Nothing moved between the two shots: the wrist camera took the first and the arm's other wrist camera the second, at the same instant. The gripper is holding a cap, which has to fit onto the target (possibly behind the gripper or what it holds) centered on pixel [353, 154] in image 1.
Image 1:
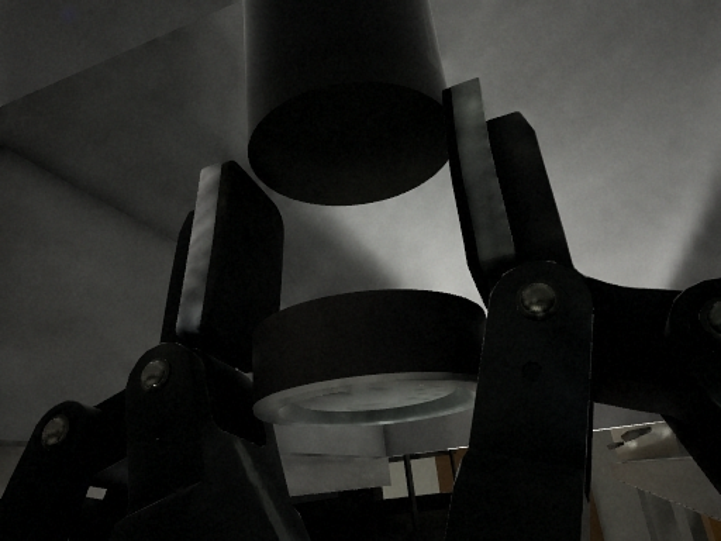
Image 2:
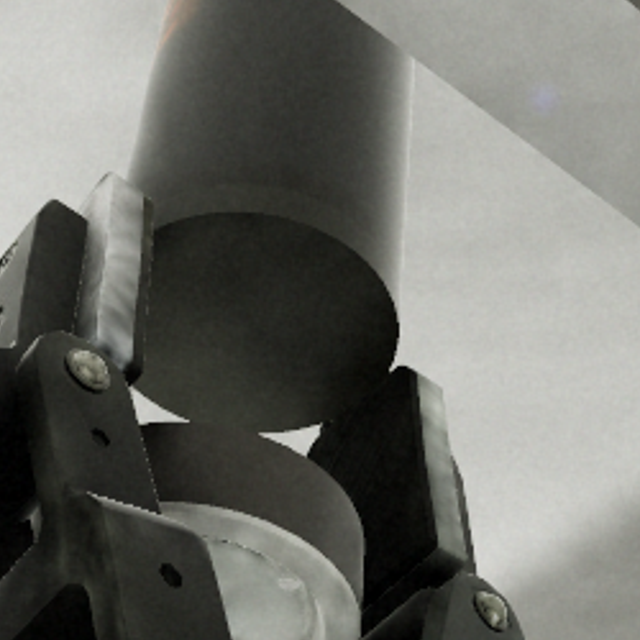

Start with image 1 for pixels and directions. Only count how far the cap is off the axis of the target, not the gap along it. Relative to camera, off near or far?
Far
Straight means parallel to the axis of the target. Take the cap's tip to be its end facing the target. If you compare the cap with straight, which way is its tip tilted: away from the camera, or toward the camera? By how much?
Away from the camera, 1.8 degrees
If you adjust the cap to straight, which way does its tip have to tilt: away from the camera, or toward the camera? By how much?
Toward the camera, 1.8 degrees
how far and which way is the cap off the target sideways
0.7 mm left
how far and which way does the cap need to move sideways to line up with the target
0.7 mm right
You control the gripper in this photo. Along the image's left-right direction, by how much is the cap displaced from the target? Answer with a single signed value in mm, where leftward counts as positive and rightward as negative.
+0.7 mm
